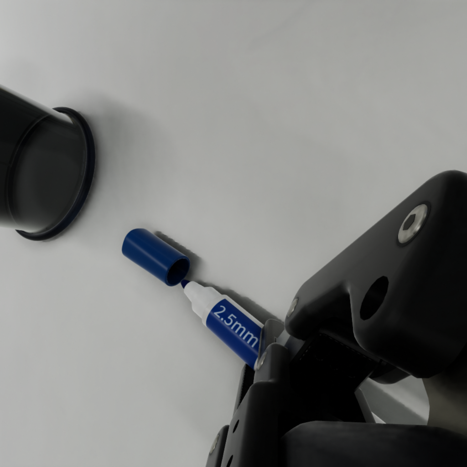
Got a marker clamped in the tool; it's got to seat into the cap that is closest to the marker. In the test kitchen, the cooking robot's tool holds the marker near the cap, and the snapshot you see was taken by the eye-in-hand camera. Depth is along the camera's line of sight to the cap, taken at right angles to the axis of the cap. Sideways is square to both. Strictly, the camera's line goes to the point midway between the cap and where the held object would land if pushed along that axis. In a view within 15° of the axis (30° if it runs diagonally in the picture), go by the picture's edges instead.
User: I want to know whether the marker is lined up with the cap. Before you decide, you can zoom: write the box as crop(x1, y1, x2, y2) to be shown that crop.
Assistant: crop(150, 230, 250, 330)
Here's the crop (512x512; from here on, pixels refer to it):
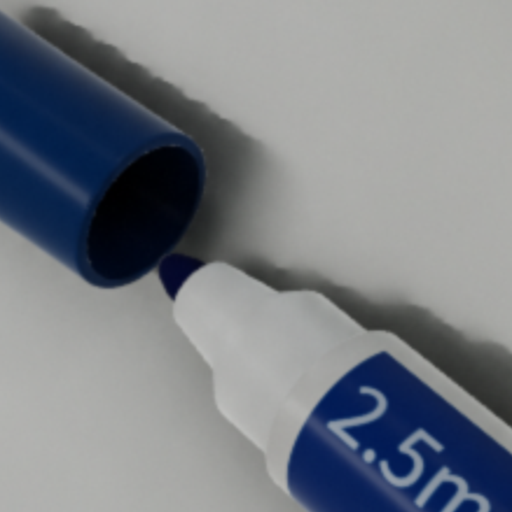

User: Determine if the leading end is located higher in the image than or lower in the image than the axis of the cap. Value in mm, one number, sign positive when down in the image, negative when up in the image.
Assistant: 2.5

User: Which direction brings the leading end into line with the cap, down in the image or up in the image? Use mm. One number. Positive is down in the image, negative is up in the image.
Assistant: -2.5

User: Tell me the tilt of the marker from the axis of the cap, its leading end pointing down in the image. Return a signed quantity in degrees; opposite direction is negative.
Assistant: -4.7

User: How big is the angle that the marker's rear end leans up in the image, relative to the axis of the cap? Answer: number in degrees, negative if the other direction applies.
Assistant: -4.7

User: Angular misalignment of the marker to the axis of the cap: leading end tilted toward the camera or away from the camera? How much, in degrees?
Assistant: away, 5.2°

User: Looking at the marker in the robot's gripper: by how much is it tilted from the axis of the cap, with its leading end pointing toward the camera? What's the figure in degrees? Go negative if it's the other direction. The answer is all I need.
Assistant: -5.2

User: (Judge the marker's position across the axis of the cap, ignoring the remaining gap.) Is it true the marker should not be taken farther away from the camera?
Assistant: Yes
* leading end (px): [163, 259]
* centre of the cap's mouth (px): [144, 213]
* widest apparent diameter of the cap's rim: 152 px
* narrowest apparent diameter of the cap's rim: 83 px
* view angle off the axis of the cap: 56.3°
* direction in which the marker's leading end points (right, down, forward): [-0.69, -0.44, 0.58]
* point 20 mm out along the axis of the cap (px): [304, 321]
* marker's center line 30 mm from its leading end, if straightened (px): [414, 433]
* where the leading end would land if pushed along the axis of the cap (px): [135, 240]
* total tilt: 7.0°
